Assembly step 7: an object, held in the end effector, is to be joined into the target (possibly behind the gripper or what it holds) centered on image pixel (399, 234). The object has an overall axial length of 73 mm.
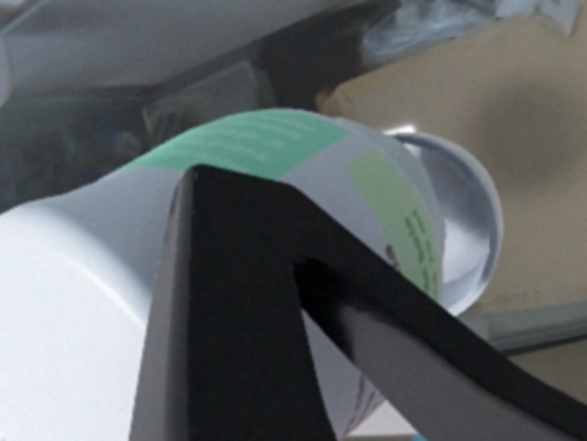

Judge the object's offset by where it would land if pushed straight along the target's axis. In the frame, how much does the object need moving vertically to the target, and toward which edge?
10.6 mm, toward the bottom edge
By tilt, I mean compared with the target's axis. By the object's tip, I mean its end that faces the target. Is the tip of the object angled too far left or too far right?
Too far left
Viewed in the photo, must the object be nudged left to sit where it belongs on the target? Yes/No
No
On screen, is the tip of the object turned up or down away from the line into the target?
up
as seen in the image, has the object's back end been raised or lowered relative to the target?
it's been lowered.
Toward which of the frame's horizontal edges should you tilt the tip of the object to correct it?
Toward the bottom edge
